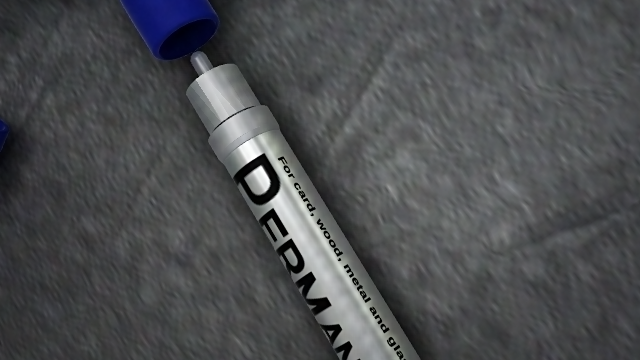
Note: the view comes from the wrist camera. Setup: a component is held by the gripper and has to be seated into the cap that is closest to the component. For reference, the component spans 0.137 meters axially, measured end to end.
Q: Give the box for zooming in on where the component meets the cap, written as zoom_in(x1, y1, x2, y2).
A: zoom_in(120, 0, 350, 230)
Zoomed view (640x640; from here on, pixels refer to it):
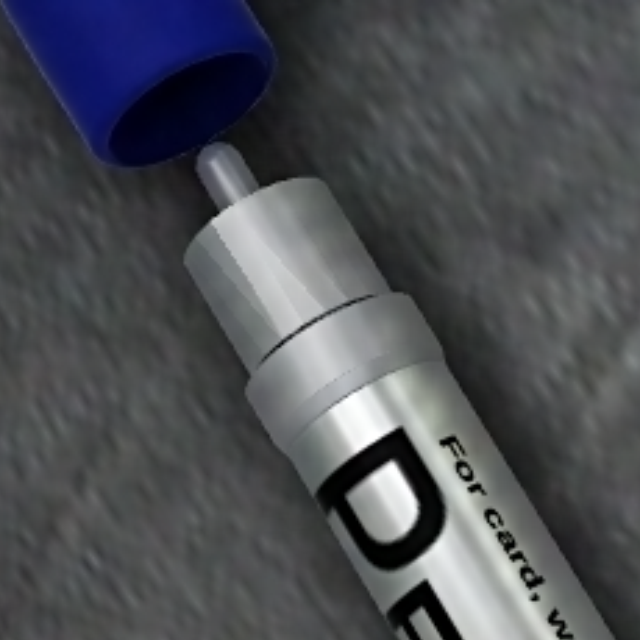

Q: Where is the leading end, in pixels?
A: (208, 146)

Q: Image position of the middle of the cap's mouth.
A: (188, 109)

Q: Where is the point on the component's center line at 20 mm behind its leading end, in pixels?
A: (333, 354)

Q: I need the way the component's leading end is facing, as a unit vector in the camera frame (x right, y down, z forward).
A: [-0.52, -0.84, 0.16]

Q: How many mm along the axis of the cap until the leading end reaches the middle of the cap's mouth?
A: 2.8 mm

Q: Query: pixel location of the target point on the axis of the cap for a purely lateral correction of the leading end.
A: (206, 138)

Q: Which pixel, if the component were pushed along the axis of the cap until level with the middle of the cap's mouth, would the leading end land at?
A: (190, 118)

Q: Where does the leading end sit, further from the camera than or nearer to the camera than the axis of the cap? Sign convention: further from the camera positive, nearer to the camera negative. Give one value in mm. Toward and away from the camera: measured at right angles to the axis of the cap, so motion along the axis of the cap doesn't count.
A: 1.6

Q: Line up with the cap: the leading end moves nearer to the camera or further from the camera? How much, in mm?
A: 1.6 mm nearer

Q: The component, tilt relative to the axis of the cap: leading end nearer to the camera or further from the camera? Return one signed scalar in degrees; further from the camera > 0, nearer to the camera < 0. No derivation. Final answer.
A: 1.1

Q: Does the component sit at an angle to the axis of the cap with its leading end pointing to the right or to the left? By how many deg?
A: 0.6° right
